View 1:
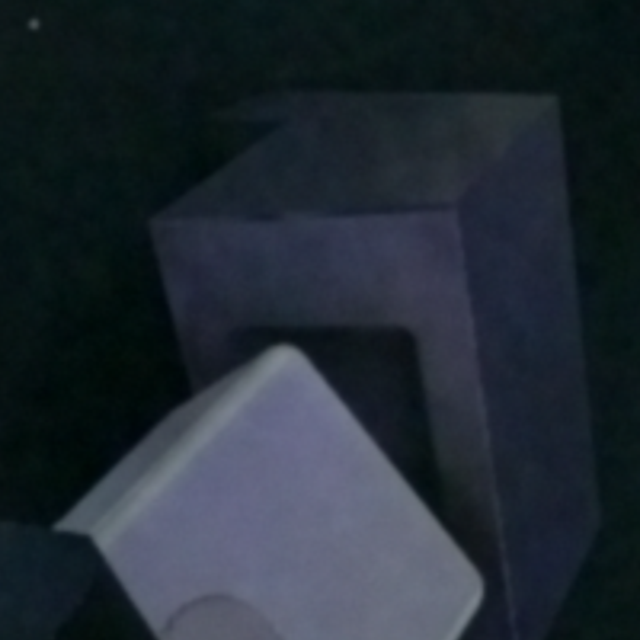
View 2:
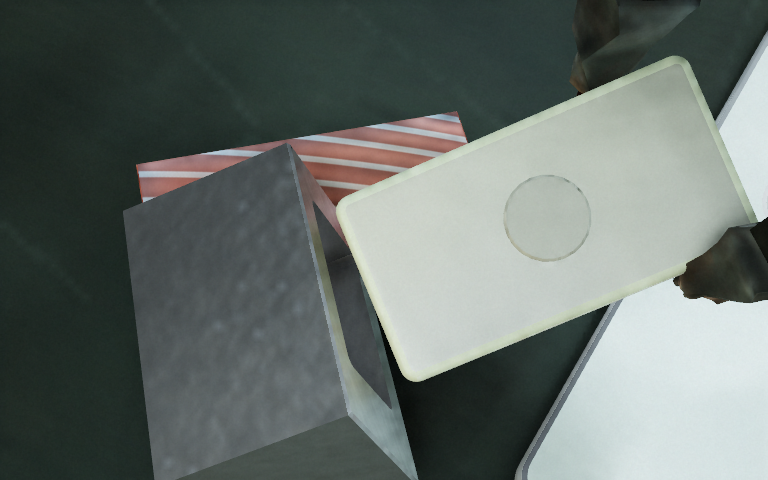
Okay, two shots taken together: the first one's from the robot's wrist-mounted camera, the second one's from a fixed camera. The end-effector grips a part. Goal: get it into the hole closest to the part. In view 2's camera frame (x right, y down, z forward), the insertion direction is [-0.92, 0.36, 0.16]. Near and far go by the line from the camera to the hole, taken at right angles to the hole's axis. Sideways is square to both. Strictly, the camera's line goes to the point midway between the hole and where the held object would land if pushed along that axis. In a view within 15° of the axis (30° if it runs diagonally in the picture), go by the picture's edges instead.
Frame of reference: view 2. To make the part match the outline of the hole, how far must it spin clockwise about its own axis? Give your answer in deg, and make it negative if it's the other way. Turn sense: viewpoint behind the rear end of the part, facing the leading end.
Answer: +29

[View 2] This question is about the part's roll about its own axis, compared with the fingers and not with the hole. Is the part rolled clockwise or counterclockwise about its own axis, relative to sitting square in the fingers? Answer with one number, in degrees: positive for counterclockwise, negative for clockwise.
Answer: +13

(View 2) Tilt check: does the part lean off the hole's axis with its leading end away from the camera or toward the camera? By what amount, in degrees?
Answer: 8 degrees toward

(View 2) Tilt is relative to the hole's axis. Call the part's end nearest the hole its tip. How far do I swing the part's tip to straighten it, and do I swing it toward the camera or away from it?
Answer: 8°, away from the camera

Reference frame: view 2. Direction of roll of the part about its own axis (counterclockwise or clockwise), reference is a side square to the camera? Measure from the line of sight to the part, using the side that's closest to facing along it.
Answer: Clockwise

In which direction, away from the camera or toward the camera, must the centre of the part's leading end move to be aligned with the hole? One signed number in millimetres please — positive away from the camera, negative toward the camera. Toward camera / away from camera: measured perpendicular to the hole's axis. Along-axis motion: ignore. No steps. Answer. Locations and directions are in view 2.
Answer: +0.4

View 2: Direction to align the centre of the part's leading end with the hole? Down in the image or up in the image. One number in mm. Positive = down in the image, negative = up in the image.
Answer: +0.3

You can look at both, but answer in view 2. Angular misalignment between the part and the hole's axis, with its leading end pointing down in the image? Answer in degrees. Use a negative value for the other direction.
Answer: +1

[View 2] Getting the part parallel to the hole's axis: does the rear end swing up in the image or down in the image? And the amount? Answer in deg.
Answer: 1 degree down
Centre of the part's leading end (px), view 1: (334, 491)
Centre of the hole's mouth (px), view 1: (344, 473)
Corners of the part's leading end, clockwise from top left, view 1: (184, 406), (299, 332), (495, 583), (364, 627)
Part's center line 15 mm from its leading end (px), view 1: (267, 570)
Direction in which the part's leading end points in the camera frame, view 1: [0.53, -0.59, 0.60]
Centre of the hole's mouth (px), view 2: (352, 304)
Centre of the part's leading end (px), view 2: (370, 295)
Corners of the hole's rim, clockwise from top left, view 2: (310, 197), (353, 254), (393, 412), (349, 363)
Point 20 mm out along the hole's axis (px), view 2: (448, 266)
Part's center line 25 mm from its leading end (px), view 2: (491, 246)
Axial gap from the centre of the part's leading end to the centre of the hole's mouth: 4.0 mm
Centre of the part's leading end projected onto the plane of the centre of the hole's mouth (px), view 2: (351, 303)
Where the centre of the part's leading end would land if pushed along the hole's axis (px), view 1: (348, 474)

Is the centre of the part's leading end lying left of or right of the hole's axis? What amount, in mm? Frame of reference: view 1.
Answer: 0.4 mm right
